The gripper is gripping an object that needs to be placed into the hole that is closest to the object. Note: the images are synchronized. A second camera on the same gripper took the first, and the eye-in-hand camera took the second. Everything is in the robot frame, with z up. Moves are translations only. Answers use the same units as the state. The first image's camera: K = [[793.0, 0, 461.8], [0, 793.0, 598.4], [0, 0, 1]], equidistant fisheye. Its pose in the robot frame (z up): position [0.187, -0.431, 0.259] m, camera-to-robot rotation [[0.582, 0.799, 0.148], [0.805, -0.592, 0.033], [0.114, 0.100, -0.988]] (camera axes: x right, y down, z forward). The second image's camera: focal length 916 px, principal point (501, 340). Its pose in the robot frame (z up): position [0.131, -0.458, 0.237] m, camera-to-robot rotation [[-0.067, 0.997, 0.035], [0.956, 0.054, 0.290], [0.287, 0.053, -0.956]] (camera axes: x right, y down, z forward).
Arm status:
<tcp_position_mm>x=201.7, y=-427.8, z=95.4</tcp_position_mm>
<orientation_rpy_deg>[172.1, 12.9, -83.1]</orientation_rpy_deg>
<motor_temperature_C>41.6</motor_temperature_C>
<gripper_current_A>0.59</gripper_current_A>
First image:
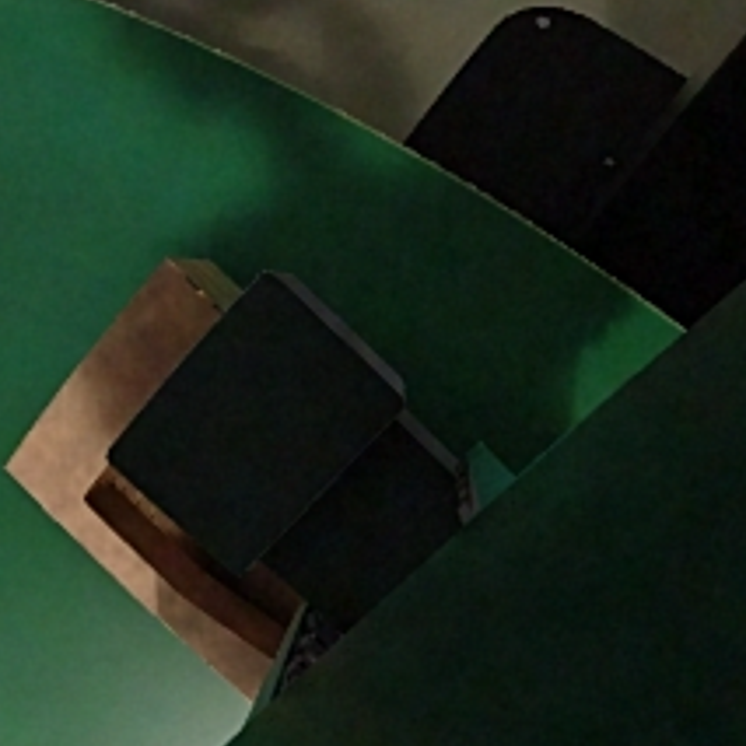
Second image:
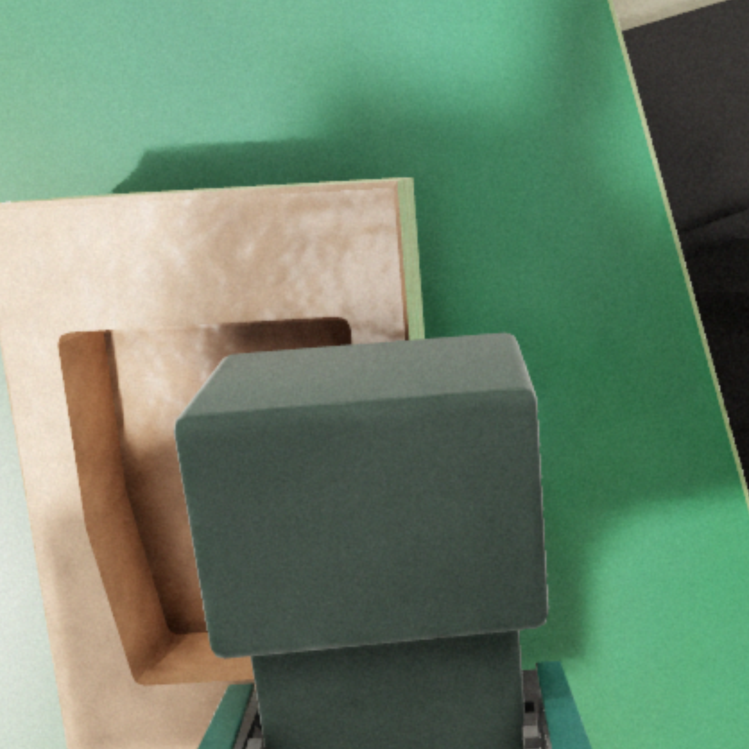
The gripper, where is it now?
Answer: x=201.7, y=-427.8, z=95.4

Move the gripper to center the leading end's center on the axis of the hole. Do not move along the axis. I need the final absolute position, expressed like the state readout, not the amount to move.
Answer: x=203.5, y=-455.1, z=87.7

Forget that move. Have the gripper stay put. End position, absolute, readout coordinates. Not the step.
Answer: x=201.7, y=-427.8, z=95.4
